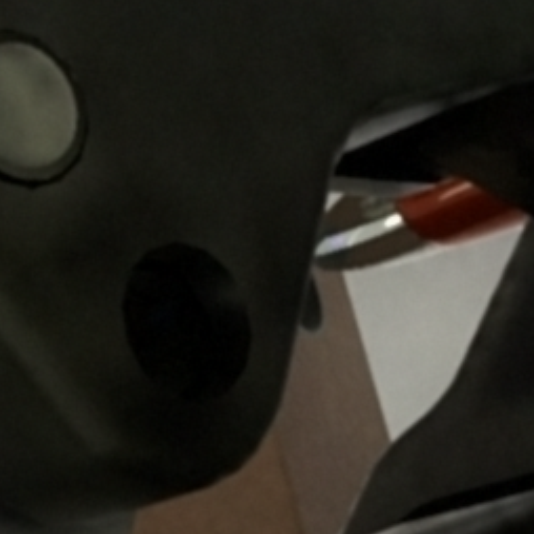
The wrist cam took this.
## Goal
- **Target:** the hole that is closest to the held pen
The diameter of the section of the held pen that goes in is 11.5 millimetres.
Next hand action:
Swing the held pen's back end 26 degrees away from the viewer, pivoting on its leading end. Move the held pen 0.6 mm away from the viewer. Then slide it straight in.
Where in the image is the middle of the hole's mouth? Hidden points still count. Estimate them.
x=287, y=269
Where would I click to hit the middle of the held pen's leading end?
x=319, y=251
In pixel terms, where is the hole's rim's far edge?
x=306, y=259
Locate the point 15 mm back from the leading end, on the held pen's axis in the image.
x=429, y=195
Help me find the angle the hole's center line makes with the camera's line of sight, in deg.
72 degrees
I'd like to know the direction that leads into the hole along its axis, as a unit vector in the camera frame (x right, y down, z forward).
[-0.87, 0.45, 0.21]
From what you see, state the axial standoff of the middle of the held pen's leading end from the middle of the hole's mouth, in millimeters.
3.7 mm
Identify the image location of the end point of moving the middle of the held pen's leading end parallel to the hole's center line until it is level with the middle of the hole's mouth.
x=284, y=269
